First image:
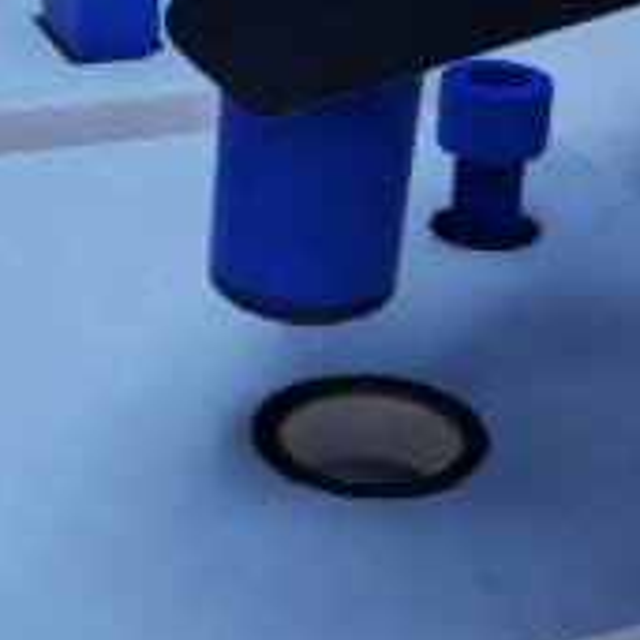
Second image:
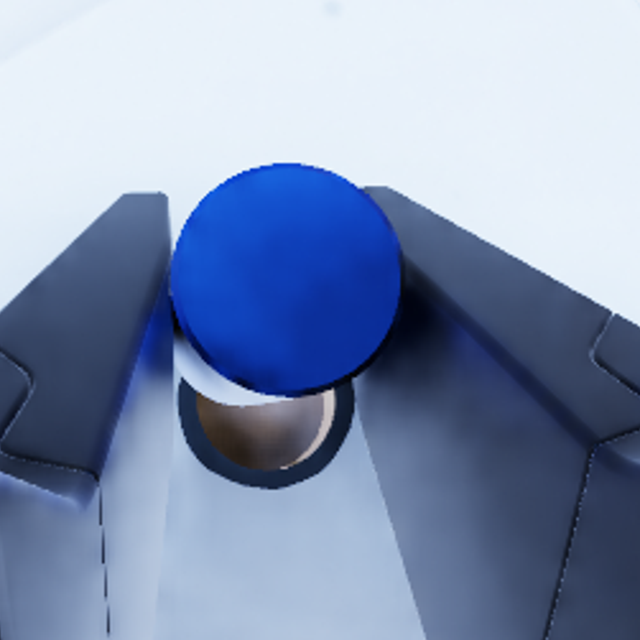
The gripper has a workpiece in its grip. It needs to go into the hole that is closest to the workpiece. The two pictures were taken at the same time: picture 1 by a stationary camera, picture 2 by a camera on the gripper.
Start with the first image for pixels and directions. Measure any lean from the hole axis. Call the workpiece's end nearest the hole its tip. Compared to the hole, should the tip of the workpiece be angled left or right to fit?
Right.
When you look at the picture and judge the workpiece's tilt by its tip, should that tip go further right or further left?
The tip should go further right.
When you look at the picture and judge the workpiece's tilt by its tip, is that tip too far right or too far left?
The tip is too far left.
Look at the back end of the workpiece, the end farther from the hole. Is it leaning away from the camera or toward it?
Toward it
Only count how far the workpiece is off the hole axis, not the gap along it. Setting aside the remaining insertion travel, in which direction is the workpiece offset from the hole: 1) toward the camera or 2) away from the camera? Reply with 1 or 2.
1
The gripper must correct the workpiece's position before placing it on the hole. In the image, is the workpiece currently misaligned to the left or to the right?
To the left
